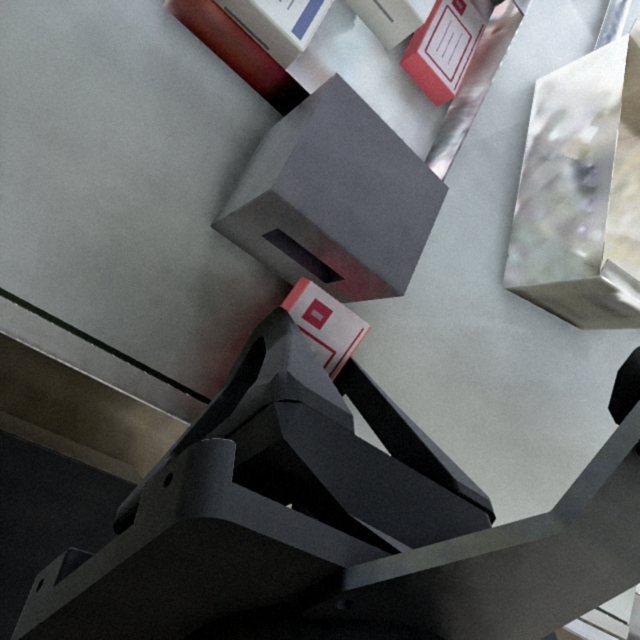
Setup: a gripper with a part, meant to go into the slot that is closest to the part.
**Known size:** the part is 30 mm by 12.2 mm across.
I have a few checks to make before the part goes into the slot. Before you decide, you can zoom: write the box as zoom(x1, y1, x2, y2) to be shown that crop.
zoom(200, 180, 430, 410)
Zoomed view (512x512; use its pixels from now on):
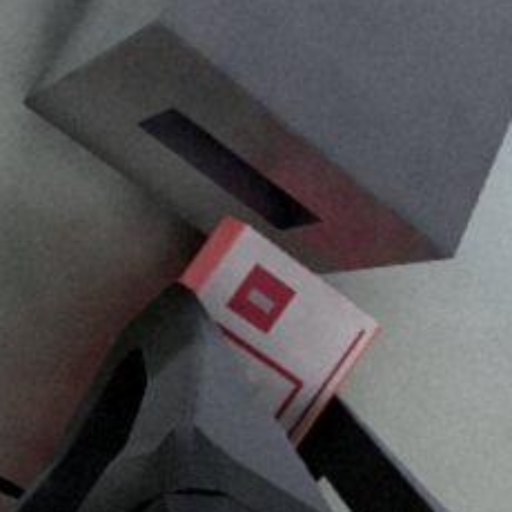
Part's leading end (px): (304, 269)
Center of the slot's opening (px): (230, 173)
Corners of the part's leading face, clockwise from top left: (226, 214), (244, 222), (383, 325), (358, 312)
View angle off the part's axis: 87°
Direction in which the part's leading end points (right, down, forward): [0.58, -0.81, 0.00]
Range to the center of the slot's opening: 16.8 cm
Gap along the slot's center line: 5.2 mm
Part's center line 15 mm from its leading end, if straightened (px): (268, 347)
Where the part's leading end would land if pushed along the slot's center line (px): (316, 243)
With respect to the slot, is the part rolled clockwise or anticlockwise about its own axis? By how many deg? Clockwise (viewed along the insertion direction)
Anticlockwise, 7°
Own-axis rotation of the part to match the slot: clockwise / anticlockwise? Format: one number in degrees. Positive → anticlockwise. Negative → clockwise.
-7
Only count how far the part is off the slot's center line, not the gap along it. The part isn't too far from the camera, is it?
Yes, it is.
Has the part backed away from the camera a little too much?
Yes
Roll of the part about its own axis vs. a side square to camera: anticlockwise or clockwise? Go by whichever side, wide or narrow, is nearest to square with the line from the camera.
Clockwise
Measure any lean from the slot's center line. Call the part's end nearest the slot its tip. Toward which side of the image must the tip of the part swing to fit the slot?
Left
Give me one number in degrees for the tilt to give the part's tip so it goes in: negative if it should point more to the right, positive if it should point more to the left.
+10°
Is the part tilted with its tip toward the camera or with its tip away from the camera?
It's tilted 18° with its tip toward the camera.
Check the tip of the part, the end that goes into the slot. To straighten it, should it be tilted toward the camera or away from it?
Away from it
